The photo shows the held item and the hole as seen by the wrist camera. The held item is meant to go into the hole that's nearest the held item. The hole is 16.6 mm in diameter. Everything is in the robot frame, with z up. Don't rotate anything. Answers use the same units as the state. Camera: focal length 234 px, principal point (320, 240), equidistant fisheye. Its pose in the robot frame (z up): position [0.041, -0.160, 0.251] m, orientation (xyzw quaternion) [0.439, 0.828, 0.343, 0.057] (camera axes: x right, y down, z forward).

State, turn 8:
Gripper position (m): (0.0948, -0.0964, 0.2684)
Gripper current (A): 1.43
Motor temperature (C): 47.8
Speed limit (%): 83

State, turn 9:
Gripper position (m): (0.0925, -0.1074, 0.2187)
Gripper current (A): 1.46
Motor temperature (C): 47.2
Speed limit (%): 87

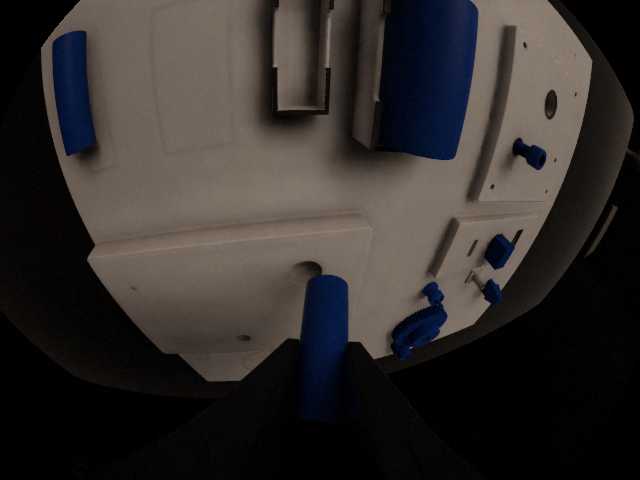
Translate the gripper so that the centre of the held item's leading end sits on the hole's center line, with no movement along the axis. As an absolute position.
(0.1081, -0.1021, 0.2187)
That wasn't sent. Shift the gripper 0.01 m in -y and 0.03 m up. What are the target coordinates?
(0.0925, -0.1174, 0.2487)
